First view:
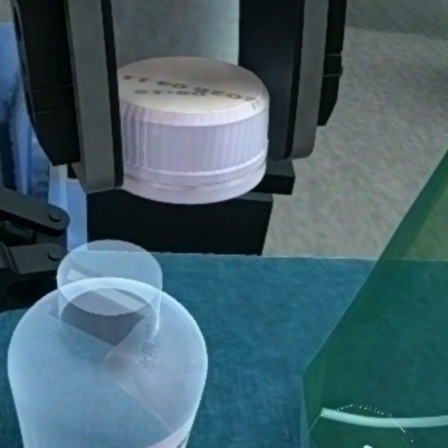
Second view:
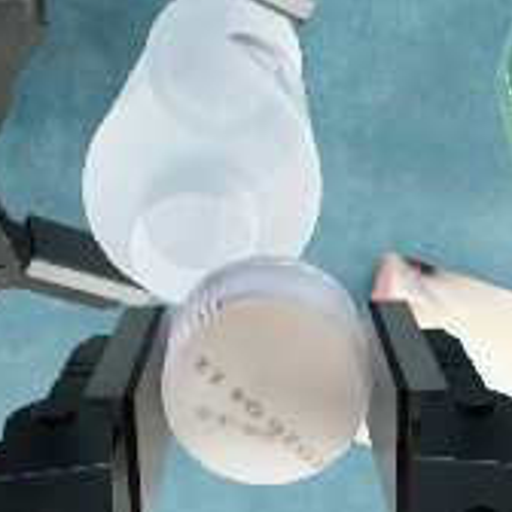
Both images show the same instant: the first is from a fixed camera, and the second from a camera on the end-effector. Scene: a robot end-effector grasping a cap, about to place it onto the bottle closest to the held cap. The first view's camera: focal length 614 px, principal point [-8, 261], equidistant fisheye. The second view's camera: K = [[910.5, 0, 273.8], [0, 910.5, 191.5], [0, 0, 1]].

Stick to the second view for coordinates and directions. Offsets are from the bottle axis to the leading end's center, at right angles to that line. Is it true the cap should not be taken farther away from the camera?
Yes
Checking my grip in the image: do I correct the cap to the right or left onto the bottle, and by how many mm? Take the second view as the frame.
Left, 14.5 mm
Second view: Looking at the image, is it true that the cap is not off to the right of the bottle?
No
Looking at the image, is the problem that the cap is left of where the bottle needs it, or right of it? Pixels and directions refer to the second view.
It's right of it.
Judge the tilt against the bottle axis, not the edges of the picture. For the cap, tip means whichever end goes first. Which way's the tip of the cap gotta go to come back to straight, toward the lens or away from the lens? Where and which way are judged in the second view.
Toward
